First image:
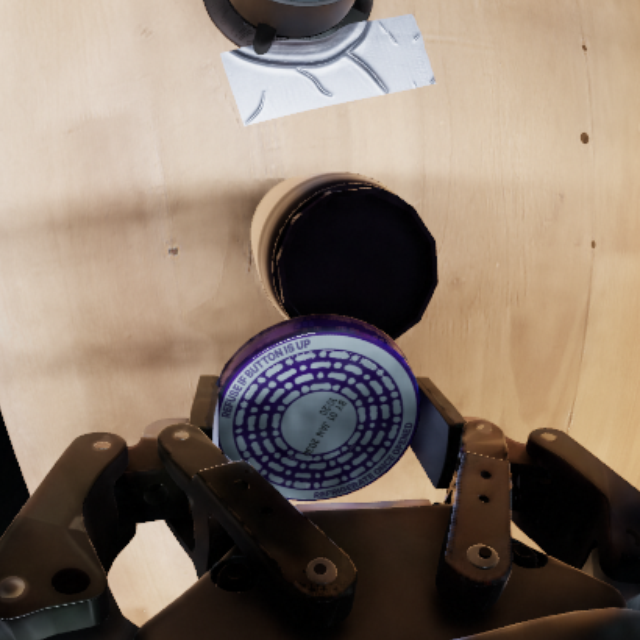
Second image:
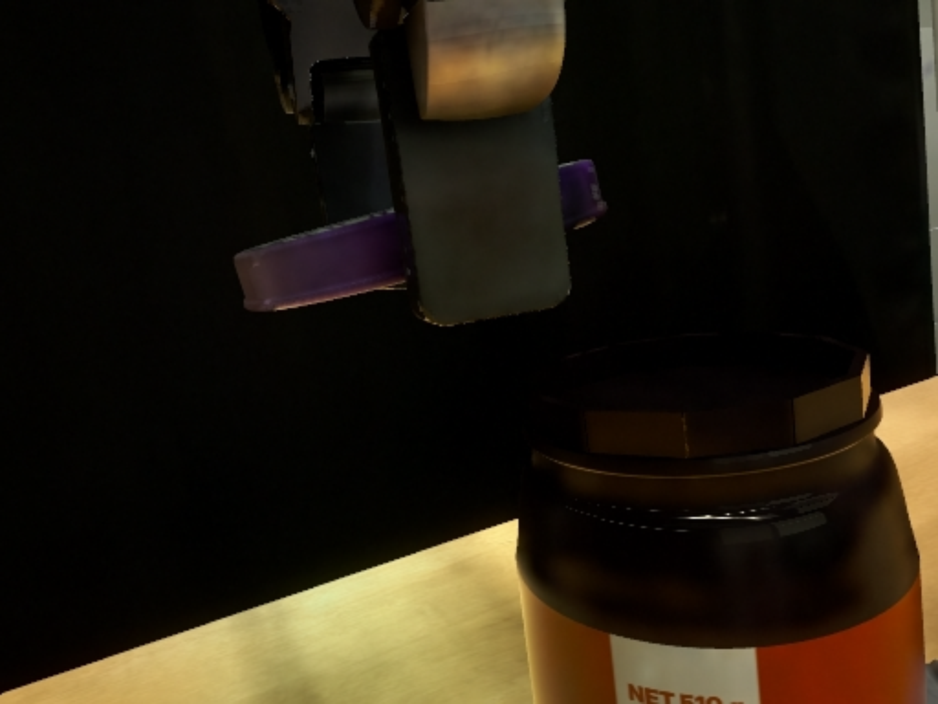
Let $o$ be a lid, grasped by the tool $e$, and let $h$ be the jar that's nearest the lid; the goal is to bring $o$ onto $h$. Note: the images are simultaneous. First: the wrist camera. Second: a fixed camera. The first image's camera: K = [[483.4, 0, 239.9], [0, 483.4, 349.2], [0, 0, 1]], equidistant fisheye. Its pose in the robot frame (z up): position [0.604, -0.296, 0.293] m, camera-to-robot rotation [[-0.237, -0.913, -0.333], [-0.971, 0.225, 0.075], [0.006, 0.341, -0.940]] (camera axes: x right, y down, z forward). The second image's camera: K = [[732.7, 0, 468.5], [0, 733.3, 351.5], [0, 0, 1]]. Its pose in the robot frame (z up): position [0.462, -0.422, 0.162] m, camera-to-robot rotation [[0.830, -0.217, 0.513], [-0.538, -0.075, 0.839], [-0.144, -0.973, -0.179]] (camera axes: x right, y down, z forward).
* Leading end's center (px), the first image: [315, 409]
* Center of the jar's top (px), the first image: [361, 272]
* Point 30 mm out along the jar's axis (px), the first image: [386, 291]
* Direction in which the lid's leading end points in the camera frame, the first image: [0.00, -0.45, 0.89]
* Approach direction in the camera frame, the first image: [-0.01, -0.34, 0.94]
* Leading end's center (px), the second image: [427, 257]
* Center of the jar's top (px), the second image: [685, 364]
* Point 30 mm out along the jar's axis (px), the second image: [669, 198]
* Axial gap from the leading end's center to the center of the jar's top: 26 mm
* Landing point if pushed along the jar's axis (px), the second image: [448, 393]
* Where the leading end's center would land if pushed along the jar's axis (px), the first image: [305, 377]
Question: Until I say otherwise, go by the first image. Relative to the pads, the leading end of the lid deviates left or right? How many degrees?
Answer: Right, 1°
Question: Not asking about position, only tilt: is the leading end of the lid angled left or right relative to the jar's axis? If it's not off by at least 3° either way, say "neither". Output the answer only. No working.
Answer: neither
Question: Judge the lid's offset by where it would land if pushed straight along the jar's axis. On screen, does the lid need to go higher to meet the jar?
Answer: Yes
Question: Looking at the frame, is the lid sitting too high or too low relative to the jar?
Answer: Too low
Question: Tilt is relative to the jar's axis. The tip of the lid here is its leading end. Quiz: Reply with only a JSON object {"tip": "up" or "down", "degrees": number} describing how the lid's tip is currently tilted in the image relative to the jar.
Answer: {"tip": "up", "degrees": 7}
